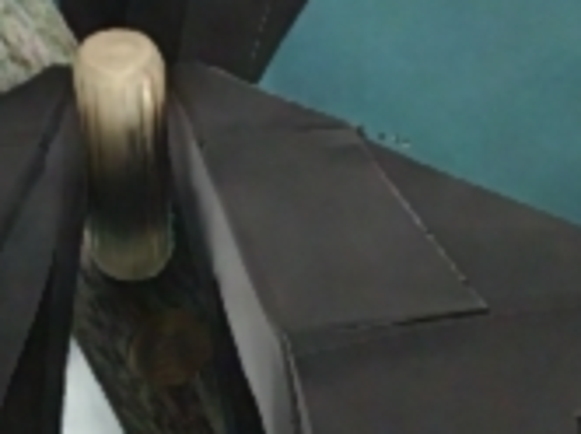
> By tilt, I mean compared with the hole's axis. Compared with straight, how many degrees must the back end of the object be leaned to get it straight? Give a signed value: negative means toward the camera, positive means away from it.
-14°

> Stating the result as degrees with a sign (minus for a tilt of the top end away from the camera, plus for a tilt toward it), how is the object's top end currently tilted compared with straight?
-14°

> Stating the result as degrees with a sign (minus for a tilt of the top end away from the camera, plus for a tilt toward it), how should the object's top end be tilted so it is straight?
+14°

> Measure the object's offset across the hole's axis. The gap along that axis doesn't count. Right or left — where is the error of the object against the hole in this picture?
Left

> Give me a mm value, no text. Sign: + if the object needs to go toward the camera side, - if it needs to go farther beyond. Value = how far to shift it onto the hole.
7.9

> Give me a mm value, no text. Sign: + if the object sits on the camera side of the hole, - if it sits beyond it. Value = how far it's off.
-7.9
